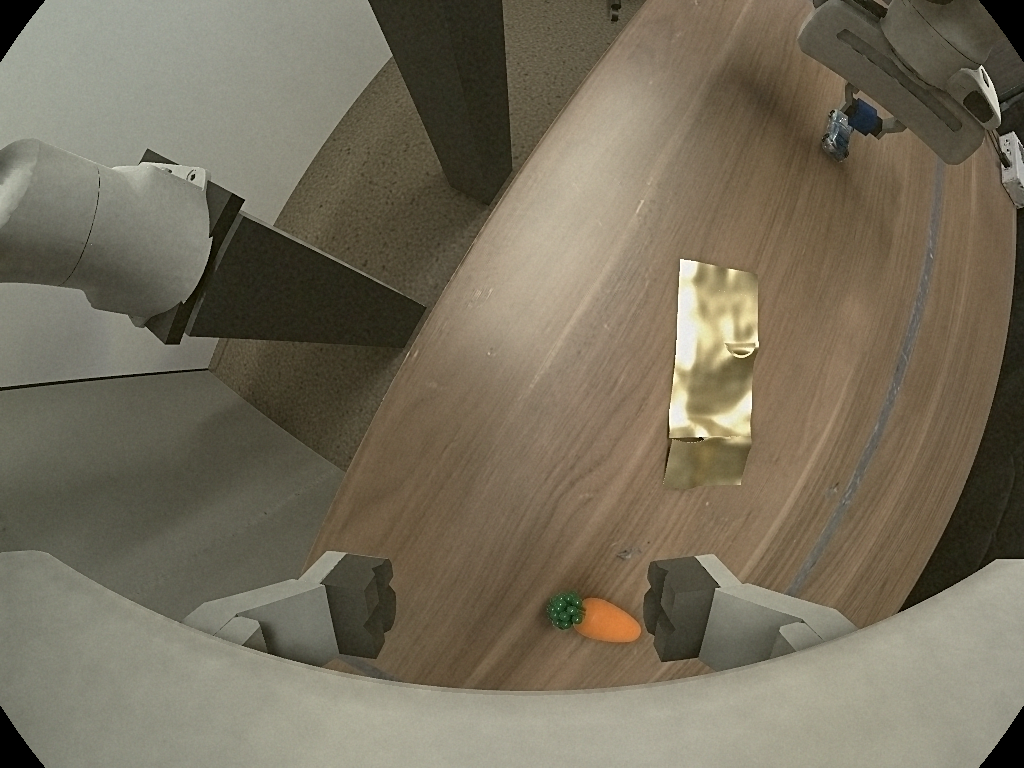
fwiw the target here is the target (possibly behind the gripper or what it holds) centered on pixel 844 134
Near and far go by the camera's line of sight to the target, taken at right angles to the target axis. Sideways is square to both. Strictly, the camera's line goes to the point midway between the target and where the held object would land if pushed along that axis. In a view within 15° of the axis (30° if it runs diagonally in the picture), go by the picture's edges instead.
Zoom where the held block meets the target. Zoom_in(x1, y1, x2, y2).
zoom_in(790, 70, 890, 170)
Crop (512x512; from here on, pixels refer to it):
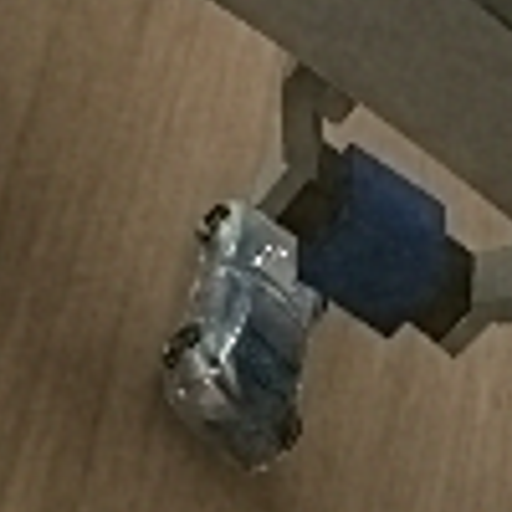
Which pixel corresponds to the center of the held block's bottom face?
[343, 271]
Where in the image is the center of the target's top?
[277, 330]
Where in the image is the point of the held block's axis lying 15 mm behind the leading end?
[376, 234]
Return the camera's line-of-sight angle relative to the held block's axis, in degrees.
54
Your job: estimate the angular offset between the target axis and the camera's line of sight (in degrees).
54
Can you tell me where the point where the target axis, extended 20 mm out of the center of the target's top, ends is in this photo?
[331, 294]
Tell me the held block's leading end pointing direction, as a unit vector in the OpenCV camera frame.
[0.15, 0.04, 0.99]
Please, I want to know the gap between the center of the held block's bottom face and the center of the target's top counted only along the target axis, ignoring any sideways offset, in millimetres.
25.9
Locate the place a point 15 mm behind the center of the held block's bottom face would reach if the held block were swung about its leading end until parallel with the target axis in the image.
[385, 243]
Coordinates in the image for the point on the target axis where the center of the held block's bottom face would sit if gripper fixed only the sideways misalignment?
[348, 283]
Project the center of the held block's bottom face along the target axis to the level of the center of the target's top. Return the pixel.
[272, 319]
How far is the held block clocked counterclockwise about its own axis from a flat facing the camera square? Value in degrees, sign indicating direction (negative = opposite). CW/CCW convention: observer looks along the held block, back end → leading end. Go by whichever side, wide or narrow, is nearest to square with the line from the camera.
24
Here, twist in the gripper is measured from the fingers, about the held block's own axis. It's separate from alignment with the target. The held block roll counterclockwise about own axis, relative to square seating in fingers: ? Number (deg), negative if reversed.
7
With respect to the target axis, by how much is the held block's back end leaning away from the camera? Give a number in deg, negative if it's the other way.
-3
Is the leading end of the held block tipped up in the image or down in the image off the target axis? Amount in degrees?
9° down
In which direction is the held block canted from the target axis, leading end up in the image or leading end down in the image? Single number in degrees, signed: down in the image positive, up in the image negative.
9
